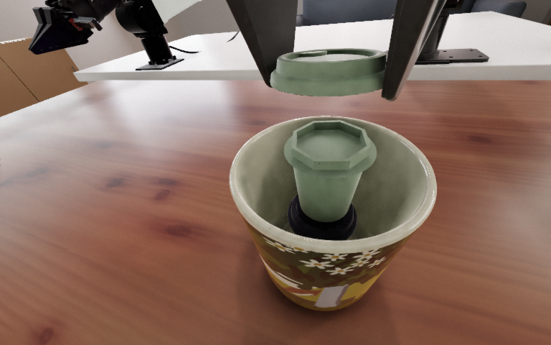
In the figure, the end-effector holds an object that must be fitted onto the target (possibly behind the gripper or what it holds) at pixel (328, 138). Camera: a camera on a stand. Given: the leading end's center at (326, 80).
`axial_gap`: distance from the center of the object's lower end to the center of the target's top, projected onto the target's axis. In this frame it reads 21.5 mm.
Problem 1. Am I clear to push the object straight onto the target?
No. Tilt the object's back end 6.0° towards the camera, pivoting on its leading end. Move the object 2 mm right. Then guide it straight on.
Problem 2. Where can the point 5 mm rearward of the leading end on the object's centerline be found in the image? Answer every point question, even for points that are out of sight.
(328, 62)
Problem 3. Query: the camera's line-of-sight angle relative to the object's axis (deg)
78.1°
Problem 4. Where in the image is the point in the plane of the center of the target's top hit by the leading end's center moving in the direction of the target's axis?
(323, 138)
